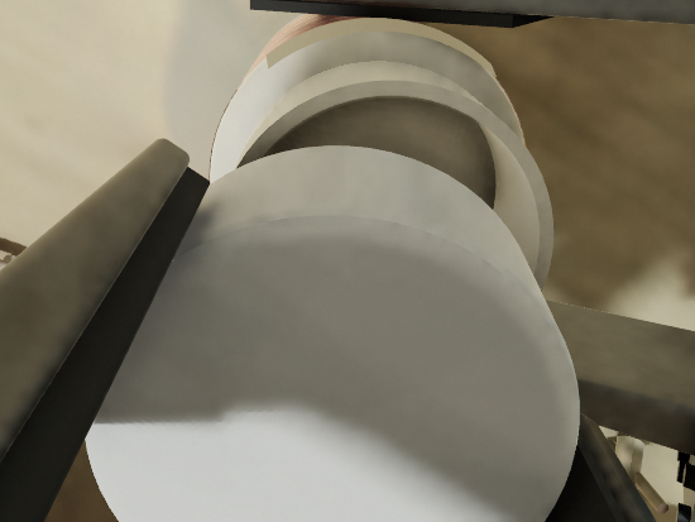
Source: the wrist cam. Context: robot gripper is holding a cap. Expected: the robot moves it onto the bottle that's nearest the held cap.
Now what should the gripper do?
Swing the cap's back end 5° right and 3° closer to the camera, pivoting on its leading end. Move the cap 8 mm right and 8 mm closer to the camera. Then guide it straight on.
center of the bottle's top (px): (388, 249)
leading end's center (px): (338, 336)
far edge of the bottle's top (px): (410, 396)
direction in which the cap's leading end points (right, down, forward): [-0.02, -0.32, 0.95]
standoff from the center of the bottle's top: 6 mm
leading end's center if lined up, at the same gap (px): (393, 268)
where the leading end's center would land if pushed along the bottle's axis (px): (336, 313)
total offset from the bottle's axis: 12 mm
